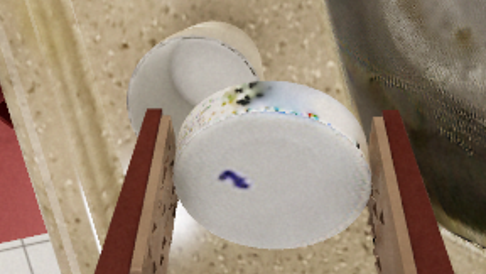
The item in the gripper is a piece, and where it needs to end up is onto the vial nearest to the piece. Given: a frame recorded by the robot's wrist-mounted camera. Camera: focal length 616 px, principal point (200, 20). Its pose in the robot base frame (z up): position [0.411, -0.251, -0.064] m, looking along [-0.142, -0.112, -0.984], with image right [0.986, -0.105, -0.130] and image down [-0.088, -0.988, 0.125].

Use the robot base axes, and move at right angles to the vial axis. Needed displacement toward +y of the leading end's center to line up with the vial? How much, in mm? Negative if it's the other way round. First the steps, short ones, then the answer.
Move to the right ≈ -21.6 mm, along [0.93, -0.36, 0.00]
Move away from the viewer ≈ 2.7 mm, along [-0.36, -0.93, 0.00]
y: -21.6 × -0.36 + 2.7 × -0.93 = 5.3 mm
=> 5.3

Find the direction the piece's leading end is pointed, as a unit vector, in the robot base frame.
[0.02, 0.43, -0.90]

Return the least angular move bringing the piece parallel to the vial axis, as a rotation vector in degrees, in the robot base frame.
[-26, 1, 0]

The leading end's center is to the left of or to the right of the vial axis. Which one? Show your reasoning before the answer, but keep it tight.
Leading end at (270, 153), vial at (194, 104)
Gap along the axis ≈ 28.8 mm
Pushed straight on, it lands at (272, 118)
Its miss has a component of 78.7 px to the right
Scale that way ≈ 3.65 px/mm
Offset = 78.7 / 3.65 = 21.6 mm
=> Right

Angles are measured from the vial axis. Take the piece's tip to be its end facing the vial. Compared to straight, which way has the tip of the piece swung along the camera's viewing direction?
Toward the camera

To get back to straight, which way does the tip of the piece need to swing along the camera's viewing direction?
Away from the camera

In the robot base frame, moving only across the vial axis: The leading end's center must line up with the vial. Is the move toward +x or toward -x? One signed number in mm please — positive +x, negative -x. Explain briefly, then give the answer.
Move to the right ≈ -21.6 mm, along [0.93, -0.36, 0.00]
Move away from the viewer ≈ 2.7 mm, along [-0.36, -0.93, 0.00]
x: -21.6 × 0.93 + 2.7 × -0.36 = -21.1 mm
=> -21.1

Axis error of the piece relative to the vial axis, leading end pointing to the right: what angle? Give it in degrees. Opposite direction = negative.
-8

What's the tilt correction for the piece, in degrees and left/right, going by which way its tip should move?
8° right
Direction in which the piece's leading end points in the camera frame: [0.09, -0.54, 0.84]
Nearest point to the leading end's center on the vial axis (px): (177, 136)
